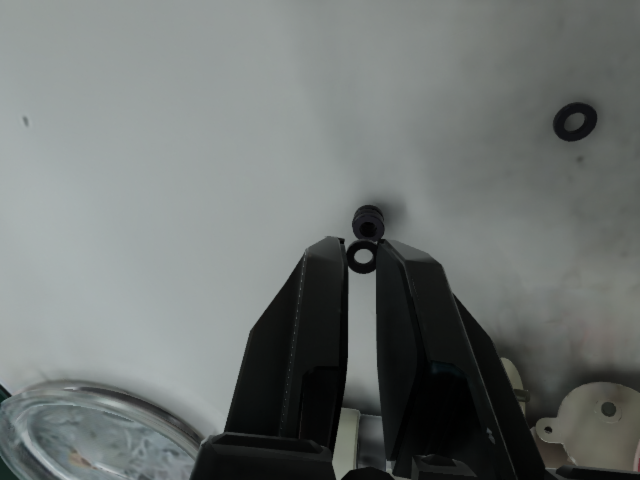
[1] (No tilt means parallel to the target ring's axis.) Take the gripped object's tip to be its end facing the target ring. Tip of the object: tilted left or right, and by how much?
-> Left by 6°
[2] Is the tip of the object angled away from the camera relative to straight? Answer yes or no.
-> yes
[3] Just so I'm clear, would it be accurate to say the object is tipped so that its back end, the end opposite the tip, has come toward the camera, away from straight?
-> Yes
